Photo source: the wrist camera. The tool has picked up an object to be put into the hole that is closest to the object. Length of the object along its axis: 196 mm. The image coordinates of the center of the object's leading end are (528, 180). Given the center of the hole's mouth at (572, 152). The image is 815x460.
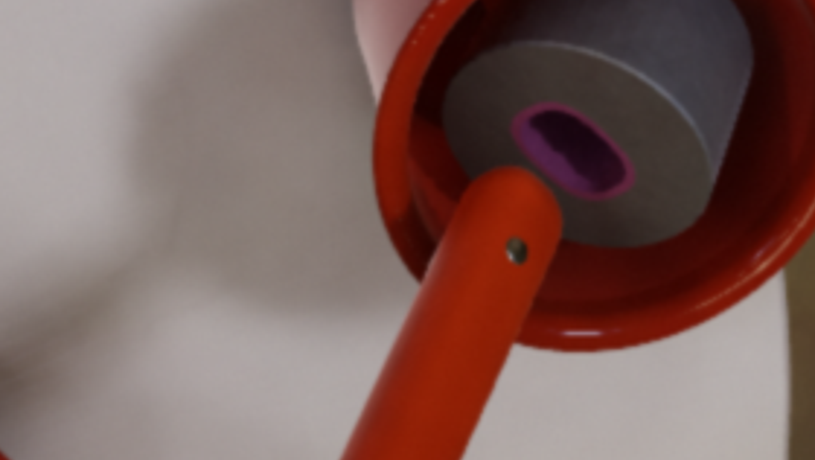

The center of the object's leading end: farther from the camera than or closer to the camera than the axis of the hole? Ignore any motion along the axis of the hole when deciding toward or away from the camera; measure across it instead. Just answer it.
Closer
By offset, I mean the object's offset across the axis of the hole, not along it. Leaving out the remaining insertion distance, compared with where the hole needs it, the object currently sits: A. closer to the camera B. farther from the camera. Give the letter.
A
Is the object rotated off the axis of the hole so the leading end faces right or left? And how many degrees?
0°
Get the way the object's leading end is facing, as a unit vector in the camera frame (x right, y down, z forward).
[0.32, -0.67, 0.67]
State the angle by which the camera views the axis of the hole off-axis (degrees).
50°
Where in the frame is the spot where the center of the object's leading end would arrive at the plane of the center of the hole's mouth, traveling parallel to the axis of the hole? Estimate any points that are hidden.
(556, 123)
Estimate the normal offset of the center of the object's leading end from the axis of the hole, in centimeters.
0.76 cm
